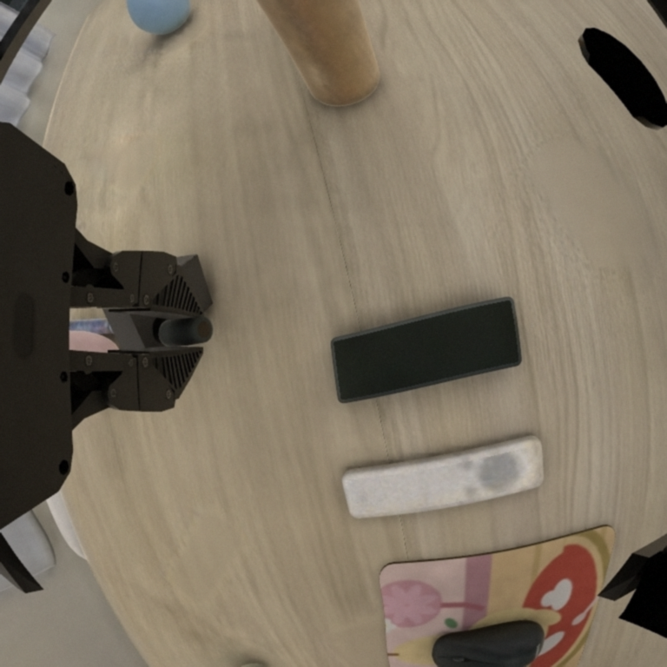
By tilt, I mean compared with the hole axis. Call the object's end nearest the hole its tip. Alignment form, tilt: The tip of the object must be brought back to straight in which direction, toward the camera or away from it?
The tip must be brought back 14.8° toward the camera.
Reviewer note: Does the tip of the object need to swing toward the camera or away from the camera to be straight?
The tip needs to swing 14.8° toward the camera.
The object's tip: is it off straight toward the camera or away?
Away, by 14.8°.
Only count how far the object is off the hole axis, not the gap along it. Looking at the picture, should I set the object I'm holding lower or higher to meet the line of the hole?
higher
